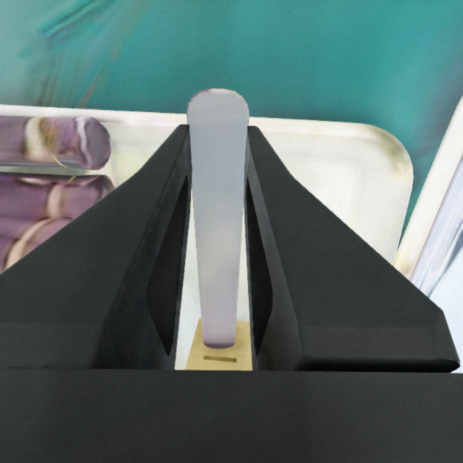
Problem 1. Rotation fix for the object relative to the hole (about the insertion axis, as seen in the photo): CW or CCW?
CW

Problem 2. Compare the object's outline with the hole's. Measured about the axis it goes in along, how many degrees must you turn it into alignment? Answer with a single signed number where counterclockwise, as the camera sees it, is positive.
-8 degrees

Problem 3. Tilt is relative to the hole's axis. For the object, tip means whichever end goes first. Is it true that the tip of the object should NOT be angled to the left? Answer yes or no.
yes

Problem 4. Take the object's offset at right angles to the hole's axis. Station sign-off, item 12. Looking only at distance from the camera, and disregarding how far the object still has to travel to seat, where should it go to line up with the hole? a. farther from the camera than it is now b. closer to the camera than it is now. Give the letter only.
b

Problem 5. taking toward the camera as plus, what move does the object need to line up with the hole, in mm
+5.7 mm

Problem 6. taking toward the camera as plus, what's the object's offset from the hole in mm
-5.7 mm

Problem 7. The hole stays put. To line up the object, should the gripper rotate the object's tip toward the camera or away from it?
Rotate the tip 9° toward the camera.

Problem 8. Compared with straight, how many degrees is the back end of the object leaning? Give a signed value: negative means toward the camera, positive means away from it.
-9°

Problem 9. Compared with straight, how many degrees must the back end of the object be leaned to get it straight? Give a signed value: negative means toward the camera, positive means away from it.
+9°
